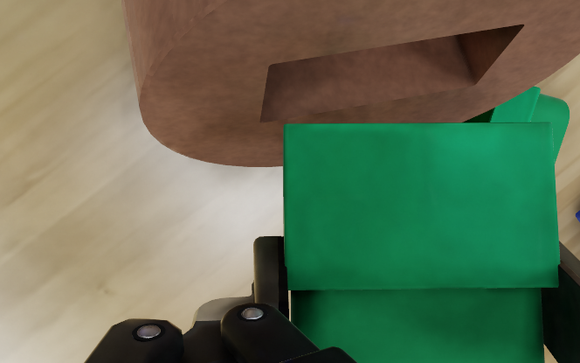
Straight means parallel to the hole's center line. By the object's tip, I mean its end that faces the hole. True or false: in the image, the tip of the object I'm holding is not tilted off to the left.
True
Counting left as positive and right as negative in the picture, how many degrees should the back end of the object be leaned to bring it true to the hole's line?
-15°
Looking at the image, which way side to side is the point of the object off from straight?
Right
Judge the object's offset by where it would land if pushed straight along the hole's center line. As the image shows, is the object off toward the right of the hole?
Yes
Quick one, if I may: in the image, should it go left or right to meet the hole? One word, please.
left
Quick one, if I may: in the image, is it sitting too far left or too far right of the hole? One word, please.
right
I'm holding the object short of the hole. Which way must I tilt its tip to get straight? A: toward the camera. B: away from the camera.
B
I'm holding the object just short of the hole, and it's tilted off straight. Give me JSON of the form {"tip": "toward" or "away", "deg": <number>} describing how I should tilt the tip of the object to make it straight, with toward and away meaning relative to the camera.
{"tip": "away", "deg": 9}
